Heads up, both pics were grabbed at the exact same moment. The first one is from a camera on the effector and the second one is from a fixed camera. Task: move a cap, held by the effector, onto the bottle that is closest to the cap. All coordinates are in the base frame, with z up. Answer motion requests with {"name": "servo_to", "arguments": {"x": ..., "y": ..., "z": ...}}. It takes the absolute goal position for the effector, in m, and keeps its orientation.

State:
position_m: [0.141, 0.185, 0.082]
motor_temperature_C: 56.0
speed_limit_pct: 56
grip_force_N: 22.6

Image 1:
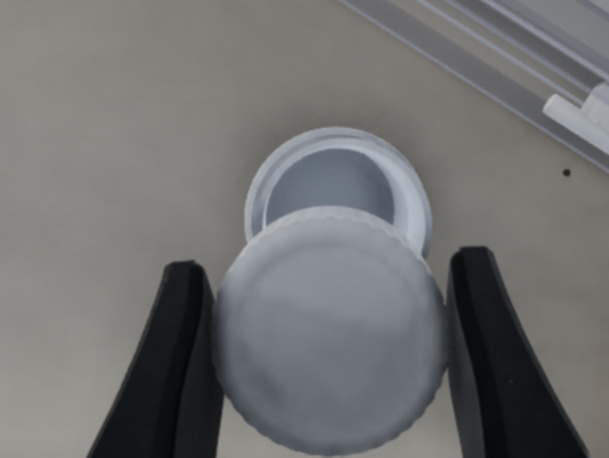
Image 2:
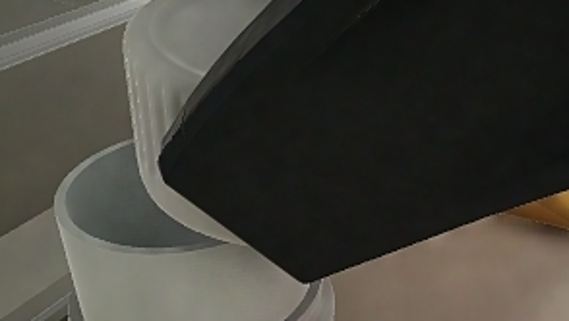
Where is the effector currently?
[0.141, 0.185, 0.082]

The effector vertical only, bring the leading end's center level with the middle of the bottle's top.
{"name": "servo_to", "arguments": {"x": 0.141, "y": 0.185, "z": 0.078}}

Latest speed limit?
56%

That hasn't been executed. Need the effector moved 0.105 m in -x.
{"name": "servo_to", "arguments": {"x": 0.036, "y": 0.185, "z": 0.082}}
